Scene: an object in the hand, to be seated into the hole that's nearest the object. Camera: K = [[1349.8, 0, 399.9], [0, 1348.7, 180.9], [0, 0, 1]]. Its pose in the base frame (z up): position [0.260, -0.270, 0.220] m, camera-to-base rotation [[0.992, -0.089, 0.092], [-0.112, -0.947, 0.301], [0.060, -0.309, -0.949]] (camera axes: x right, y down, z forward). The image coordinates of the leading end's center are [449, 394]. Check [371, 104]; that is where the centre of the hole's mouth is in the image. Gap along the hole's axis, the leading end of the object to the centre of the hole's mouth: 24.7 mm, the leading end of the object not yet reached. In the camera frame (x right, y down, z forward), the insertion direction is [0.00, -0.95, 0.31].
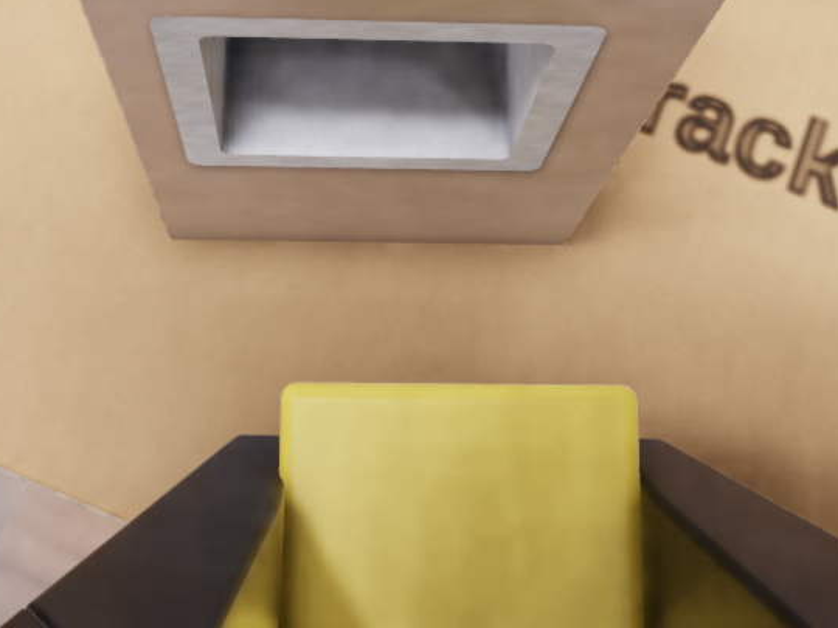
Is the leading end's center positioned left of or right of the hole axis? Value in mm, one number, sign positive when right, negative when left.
6.3

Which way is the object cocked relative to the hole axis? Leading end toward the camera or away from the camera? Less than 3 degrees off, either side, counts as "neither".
Toward

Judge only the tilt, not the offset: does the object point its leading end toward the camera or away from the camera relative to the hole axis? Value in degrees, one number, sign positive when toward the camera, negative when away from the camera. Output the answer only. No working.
5

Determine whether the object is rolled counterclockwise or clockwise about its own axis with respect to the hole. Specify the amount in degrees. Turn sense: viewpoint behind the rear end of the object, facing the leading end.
Counterclockwise, 2 degrees

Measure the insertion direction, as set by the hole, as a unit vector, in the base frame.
[0.11, 0.99, 0.00]

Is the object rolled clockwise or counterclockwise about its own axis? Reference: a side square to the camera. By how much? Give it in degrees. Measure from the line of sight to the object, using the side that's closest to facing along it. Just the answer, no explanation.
Clockwise, 3 degrees

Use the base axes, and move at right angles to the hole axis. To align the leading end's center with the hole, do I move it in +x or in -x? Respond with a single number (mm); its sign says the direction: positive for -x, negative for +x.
6.3

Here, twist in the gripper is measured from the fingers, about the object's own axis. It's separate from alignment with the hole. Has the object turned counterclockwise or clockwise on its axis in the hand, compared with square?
Counterclockwise

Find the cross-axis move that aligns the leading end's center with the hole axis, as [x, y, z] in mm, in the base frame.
[-6.3, 0.7, -0.2]

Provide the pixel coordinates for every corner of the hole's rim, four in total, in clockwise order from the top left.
[197, 35], [557, 43], [509, 159], [221, 154]

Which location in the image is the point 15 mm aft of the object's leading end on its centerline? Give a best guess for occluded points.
[449, 590]

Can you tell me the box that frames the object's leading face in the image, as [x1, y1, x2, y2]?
[280, 381, 639, 405]

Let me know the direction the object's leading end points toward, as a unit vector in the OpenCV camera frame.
[0.01, -0.98, 0.22]

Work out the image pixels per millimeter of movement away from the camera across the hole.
4.3

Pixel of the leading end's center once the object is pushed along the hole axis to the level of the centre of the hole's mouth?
[446, 105]

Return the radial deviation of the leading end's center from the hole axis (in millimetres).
6.3 mm
